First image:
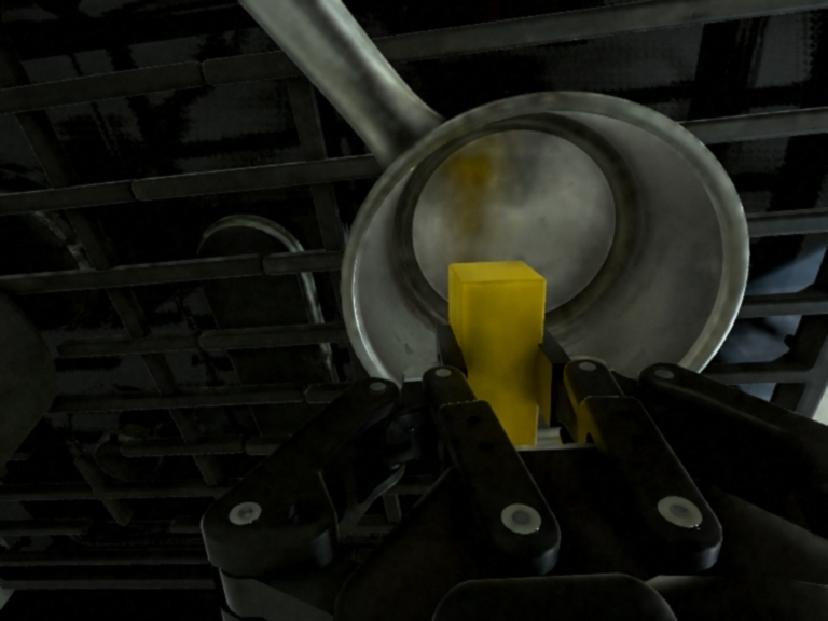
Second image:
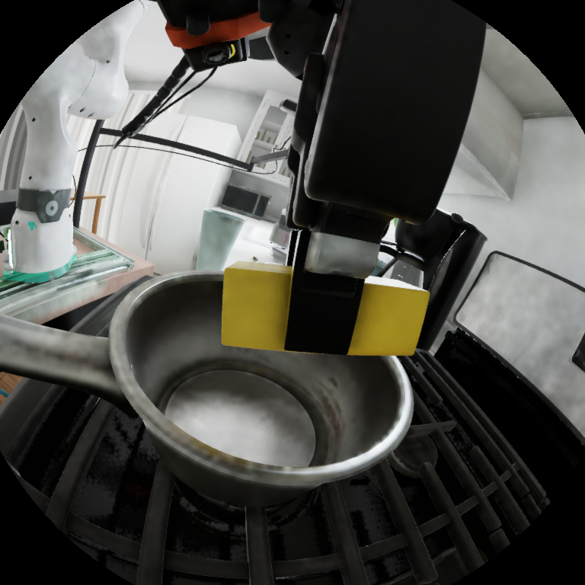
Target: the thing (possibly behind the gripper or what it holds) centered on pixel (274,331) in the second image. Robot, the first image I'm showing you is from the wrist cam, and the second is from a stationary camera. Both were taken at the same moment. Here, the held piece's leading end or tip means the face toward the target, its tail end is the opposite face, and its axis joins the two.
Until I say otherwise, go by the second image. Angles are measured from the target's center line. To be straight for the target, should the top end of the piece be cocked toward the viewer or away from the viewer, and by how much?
Toward the viewer, 4°
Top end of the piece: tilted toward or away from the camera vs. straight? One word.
away
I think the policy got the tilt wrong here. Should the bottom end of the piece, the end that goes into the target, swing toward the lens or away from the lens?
away
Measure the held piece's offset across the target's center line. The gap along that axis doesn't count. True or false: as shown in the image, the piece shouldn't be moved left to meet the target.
False
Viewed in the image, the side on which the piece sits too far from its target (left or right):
Right
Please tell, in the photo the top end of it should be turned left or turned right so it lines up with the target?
right
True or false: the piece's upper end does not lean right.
true
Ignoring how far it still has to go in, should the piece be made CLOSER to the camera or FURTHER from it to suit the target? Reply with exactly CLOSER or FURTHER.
FURTHER
